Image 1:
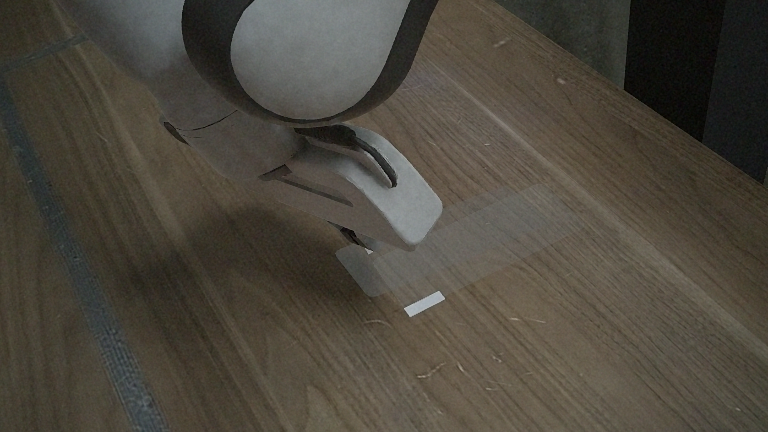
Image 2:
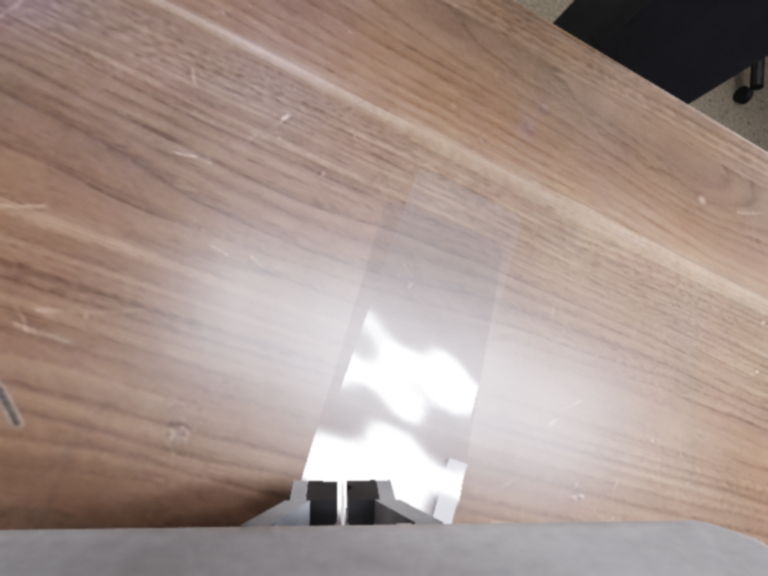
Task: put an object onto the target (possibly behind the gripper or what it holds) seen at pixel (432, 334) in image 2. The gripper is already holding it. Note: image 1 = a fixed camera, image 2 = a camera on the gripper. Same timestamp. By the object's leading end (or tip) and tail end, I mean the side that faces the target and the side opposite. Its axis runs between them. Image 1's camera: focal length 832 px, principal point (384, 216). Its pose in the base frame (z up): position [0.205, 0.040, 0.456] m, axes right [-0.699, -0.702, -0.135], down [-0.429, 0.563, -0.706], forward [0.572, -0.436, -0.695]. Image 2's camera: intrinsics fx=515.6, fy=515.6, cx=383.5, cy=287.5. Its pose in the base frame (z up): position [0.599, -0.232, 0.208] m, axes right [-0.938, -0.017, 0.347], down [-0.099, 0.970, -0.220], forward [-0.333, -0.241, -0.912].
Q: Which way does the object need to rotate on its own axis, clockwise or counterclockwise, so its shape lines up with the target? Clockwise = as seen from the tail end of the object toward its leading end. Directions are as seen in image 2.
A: Clockwise

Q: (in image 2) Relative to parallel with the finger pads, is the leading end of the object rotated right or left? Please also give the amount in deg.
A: Left, 12°

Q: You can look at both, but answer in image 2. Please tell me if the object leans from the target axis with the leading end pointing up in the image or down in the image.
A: Down

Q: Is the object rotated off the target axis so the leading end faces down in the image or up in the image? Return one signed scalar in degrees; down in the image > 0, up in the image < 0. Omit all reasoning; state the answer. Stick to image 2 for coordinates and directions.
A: +8

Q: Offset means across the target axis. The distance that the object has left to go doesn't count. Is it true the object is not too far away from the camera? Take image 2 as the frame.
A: Yes

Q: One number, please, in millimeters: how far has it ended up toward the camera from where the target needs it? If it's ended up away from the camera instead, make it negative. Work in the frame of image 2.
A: +21.6 mm

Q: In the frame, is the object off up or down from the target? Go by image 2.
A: down
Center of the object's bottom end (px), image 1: (443, 237)
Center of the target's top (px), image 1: (479, 244)
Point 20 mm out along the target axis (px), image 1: (478, 225)
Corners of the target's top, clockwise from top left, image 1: (369, 260), (541, 180), (591, 228), (409, 317)
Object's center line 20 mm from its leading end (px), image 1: (442, 216)
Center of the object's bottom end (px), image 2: (409, 376)
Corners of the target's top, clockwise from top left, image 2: (419, 162), (528, 219), (448, 534), (305, 488)
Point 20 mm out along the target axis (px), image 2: (454, 327)
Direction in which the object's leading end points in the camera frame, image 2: [-0.30, 0.35, 0.89]
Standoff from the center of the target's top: 13.3 mm
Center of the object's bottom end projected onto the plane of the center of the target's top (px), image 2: (397, 378)
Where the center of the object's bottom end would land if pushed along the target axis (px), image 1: (444, 250)
